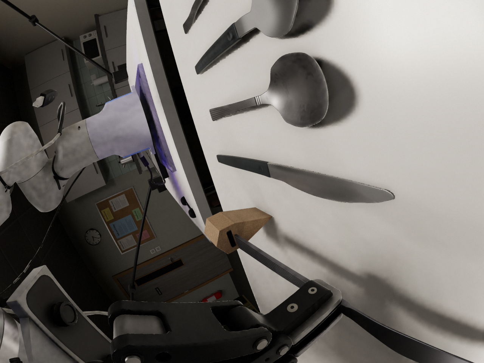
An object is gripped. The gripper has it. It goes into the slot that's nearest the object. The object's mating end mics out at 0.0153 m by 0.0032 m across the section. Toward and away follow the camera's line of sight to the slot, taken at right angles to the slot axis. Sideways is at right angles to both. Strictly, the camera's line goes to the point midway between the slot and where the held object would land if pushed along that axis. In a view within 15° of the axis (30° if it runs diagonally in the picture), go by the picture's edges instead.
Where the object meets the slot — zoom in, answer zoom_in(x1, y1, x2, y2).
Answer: zoom_in(200, 190, 300, 290)
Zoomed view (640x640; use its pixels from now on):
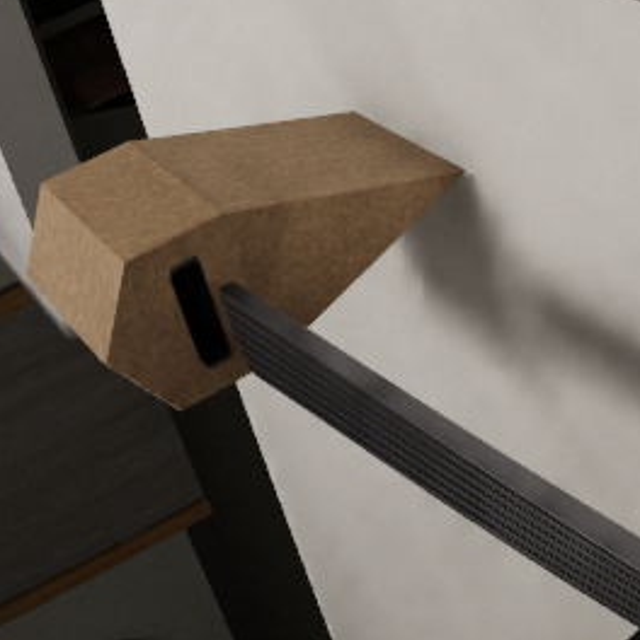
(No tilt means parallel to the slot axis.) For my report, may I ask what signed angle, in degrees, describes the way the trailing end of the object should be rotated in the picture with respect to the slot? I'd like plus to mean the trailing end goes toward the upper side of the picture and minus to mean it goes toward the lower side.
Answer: -4°
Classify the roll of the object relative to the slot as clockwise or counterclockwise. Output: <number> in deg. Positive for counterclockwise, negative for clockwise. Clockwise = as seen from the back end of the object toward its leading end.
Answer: 2
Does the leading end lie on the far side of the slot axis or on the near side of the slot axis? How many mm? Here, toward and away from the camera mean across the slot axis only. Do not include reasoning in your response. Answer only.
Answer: far side, 3.3 mm
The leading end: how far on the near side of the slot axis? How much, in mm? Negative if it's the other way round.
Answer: -3.3
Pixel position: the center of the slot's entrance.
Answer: (200, 314)
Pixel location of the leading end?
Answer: (238, 325)
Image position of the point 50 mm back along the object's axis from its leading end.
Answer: (458, 471)
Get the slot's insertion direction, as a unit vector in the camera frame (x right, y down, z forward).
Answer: [-0.46, -0.18, 0.87]
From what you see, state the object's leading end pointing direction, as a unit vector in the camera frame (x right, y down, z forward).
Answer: [-0.51, -0.13, 0.85]
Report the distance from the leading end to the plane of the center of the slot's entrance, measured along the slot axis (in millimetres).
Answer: 3.9 mm
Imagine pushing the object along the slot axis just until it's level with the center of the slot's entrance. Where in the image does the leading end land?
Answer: (226, 315)
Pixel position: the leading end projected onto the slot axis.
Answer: (212, 325)
